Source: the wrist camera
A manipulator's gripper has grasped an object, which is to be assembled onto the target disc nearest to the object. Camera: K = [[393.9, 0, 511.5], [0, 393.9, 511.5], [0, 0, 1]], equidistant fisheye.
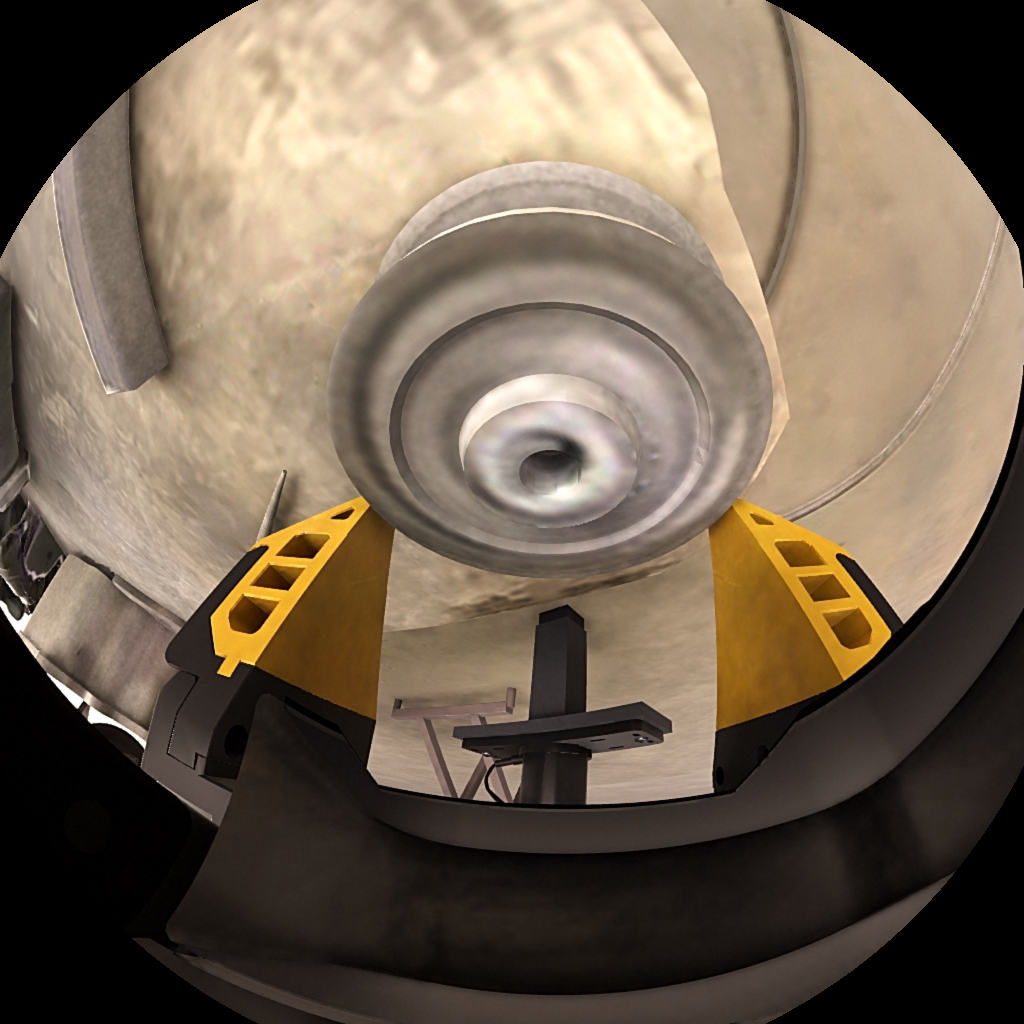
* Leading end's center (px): [550, 434]
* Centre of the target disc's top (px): [549, 359]
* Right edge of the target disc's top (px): [722, 376]
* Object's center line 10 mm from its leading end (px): [550, 463]
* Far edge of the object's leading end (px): [542, 556]
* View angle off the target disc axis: 22 deg
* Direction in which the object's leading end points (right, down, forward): [0.07, -0.76, 0.65]
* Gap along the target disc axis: 20 mm
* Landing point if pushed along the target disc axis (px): [551, 394]
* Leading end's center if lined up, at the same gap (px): [547, 393]
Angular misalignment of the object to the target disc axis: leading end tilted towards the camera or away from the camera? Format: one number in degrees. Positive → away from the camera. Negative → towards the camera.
-5
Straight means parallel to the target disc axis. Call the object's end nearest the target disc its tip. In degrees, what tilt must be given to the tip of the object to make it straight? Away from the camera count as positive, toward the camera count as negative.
+5°
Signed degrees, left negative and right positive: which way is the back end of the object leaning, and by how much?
+2°
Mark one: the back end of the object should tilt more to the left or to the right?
left
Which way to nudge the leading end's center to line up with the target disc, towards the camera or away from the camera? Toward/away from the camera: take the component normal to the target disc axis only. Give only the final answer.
Towards
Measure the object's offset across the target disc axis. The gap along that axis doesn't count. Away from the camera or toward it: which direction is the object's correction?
Toward the camera.
